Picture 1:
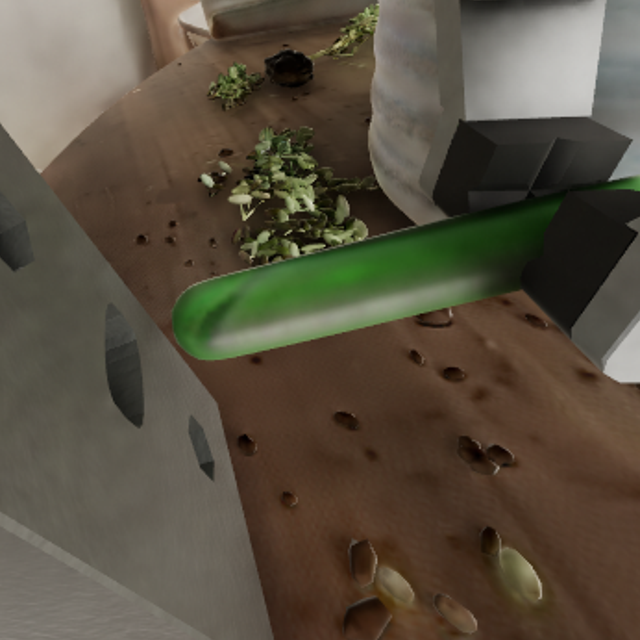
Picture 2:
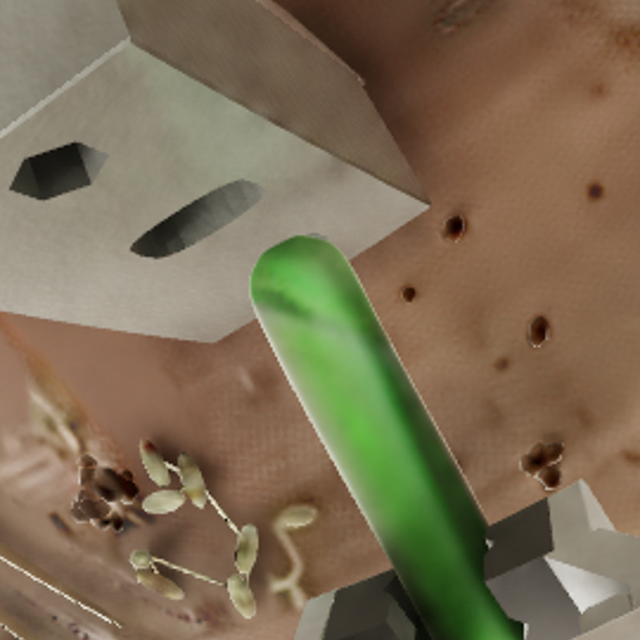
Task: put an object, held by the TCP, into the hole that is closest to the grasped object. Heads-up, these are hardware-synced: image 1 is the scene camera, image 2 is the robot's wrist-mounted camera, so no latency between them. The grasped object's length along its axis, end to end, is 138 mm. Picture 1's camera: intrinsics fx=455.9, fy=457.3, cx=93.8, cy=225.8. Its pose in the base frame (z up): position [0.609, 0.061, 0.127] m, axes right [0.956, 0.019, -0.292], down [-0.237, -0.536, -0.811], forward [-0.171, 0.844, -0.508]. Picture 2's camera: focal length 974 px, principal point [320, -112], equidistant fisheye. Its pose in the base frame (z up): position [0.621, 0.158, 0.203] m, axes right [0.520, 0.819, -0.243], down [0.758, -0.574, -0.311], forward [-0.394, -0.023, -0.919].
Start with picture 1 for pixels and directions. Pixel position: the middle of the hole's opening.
[124, 360]
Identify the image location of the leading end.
[174, 327]
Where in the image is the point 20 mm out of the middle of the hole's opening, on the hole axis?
[238, 317]
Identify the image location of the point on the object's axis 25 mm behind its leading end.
[320, 293]
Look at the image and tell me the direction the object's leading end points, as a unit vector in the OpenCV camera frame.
[-0.91, 0.29, 0.29]
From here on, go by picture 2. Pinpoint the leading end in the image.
[281, 244]
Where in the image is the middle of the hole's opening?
[198, 221]
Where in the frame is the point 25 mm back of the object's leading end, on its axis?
[357, 399]
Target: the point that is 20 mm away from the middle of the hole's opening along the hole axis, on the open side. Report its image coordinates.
[253, 341]
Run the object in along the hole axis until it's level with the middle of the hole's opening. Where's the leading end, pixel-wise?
[259, 200]
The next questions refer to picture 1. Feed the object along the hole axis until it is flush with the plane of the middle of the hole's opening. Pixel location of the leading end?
[136, 341]
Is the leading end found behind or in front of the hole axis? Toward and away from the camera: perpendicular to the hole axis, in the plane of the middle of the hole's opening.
behind
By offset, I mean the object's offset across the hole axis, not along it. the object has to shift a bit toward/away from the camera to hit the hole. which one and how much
toward, 9.5 mm
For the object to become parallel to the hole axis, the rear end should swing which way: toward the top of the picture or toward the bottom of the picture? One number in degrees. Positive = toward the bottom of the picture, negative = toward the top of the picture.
-8
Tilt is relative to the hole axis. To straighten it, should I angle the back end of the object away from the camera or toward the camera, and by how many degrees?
Toward the camera, 3 degrees
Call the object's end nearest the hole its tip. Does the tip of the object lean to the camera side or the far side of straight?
It leans to the camera side, by 3°.
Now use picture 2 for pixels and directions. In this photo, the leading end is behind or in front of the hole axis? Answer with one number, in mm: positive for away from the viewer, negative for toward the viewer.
2.3
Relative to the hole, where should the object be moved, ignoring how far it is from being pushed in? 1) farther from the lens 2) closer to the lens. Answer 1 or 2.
2
